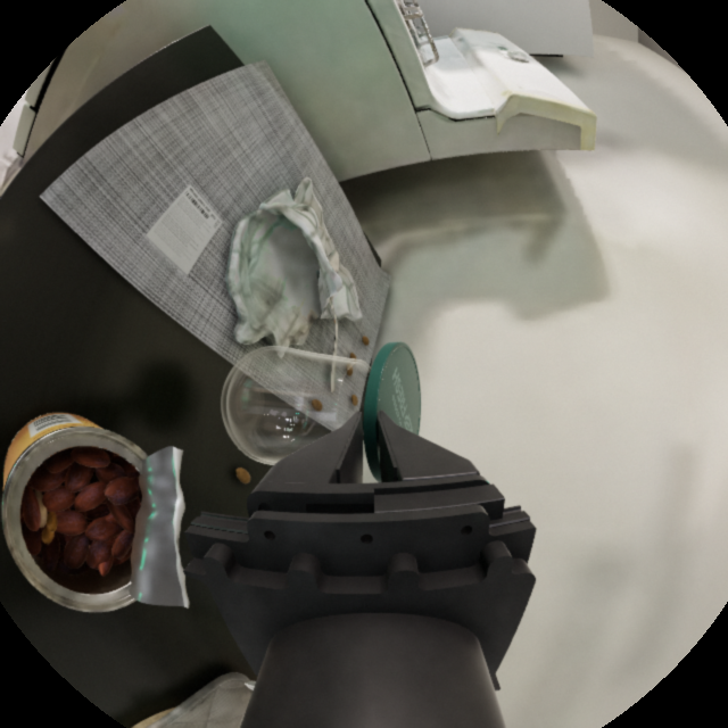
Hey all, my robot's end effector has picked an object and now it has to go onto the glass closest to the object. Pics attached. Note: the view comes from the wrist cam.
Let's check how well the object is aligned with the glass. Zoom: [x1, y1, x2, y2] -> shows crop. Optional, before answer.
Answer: [210, 320, 460, 570]
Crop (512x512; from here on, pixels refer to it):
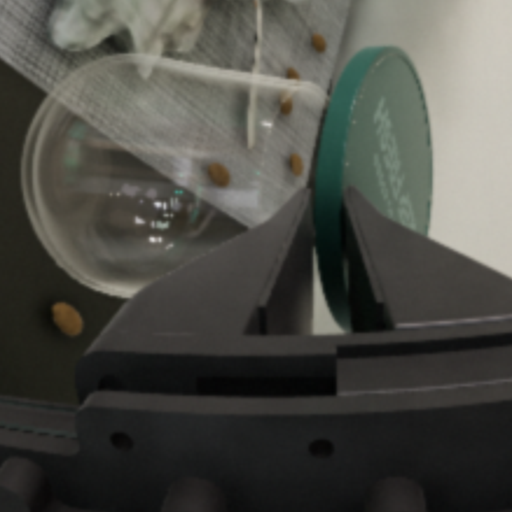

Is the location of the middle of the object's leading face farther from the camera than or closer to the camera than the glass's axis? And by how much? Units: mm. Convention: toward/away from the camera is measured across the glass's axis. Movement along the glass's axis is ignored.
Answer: 5.9 mm closer

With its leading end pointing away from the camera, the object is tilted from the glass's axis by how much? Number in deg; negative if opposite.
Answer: 1

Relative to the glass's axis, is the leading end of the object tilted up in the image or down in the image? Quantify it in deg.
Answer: 1° up
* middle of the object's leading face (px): (375, 192)
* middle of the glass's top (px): (310, 189)
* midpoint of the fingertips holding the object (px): (330, 210)
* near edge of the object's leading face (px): (313, 189)
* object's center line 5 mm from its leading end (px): (390, 192)
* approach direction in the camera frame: [-0.91, 0.02, 0.41]
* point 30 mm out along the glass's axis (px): (399, 193)
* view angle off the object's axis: 71°
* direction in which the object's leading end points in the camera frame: [-0.91, 0.01, 0.42]
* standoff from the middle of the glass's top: 24.0 mm
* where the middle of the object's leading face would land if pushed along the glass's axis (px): (302, 189)
